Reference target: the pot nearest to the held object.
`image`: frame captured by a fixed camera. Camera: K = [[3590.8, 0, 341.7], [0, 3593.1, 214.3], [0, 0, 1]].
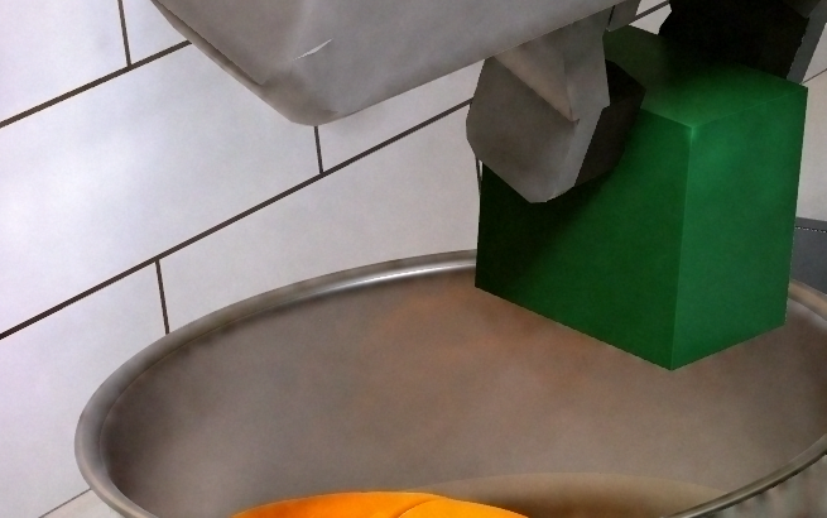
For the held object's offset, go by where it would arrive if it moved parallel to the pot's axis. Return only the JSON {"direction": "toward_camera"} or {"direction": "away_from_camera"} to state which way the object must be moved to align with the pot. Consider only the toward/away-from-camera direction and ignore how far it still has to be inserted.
{"direction": "away_from_camera"}
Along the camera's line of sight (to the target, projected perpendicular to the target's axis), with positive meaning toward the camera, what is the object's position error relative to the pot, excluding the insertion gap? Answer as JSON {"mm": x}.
{"mm": 4.8}
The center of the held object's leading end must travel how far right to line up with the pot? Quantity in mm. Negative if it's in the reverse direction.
-24.3
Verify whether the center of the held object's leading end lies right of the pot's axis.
Yes
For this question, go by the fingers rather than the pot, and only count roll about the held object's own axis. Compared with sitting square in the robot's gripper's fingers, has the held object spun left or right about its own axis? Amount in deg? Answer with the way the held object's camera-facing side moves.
Right, 1 deg
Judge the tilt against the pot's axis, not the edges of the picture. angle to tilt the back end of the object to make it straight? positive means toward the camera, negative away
-3°
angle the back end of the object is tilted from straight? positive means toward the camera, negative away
+3°
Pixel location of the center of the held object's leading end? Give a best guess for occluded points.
(628, 305)
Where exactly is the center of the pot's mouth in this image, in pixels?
(472, 386)
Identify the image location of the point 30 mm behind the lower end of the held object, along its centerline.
(643, 115)
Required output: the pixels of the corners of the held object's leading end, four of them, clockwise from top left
(473, 286), (589, 244), (785, 324), (671, 371)
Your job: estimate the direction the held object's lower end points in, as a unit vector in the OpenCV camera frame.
[-0.04, 0.92, 0.38]
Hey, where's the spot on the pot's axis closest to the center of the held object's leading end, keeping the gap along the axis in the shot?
(464, 310)
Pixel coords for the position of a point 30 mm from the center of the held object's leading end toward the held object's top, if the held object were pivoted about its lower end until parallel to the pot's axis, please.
(610, 113)
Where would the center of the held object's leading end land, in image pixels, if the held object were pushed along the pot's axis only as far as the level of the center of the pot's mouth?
(635, 383)
